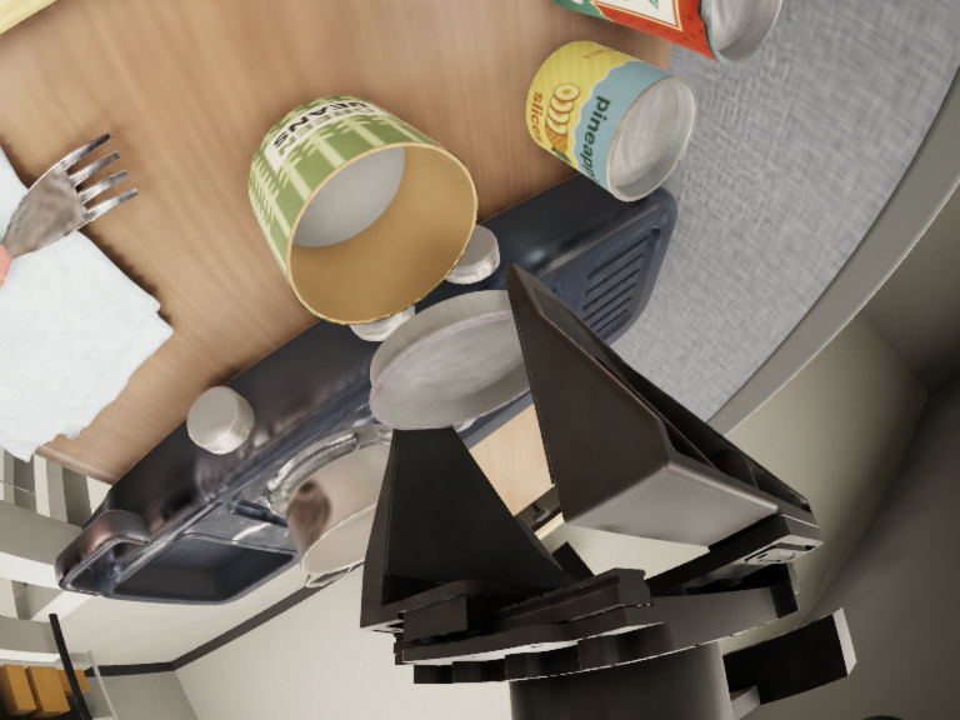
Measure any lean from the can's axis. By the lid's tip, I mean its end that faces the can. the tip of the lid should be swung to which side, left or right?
left
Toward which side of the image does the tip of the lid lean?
Right
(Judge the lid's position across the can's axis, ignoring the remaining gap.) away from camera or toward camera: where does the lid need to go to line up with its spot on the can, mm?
toward camera, 31 mm
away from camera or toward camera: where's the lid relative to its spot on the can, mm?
away from camera, 31 mm
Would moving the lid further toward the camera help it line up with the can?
Yes
